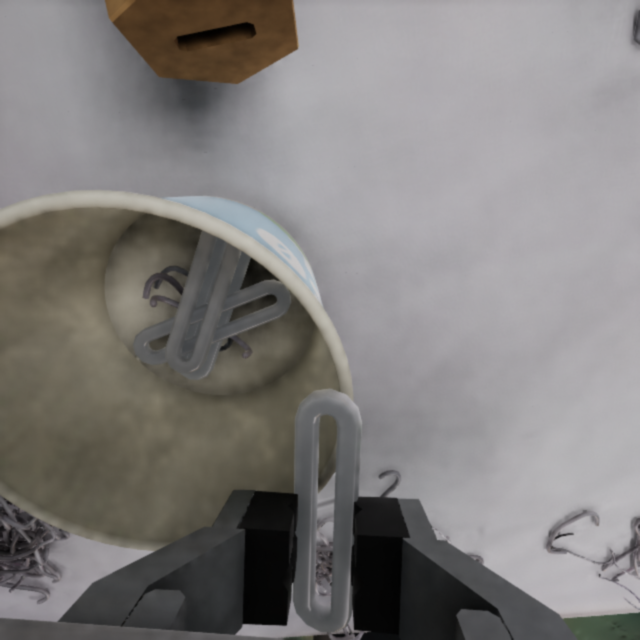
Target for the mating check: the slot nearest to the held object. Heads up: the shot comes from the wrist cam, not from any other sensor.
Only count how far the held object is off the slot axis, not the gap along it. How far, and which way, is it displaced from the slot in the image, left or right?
9.1 mm right
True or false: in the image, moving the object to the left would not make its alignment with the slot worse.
True
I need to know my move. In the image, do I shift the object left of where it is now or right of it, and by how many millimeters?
Left of it, 9.1 mm
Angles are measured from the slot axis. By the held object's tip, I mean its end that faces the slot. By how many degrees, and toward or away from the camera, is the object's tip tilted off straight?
5 degrees, toward the camera.
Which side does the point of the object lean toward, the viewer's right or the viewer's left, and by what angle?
The viewer's right, 11°
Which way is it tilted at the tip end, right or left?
right
